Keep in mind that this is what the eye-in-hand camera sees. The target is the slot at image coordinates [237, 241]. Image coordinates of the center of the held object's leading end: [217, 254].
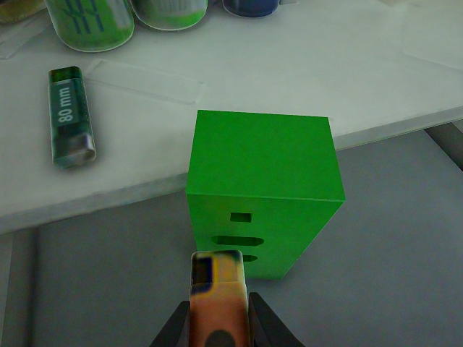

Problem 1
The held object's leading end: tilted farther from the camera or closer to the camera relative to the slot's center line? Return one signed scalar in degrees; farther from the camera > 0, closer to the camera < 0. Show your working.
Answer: If it were straight, the held object would be seen about 73° from end-on
It's seen about 63° from end-on
Its back end leans 73 - 63 = 10° closer to the camera, so its leading end points farther from the camera
Answer: 10
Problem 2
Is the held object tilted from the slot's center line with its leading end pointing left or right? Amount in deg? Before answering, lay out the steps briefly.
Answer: Leading end at [217, 254]
30 mm back along its center line: [219, 329]
If it were straight, that would be at [211, 332]
The difference has a component of 8.1 px right
At about 2.66 px/mm, that's 8.1 / 2.66 = 3.0 mm
Its back end leans asin(3.0 / 30) = 6° that way, so its leading end points left
Answer: Left, 6°
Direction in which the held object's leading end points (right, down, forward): [-0.07, -0.72, 0.69]
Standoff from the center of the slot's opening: 7.2 mm
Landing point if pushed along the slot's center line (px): [218, 238]
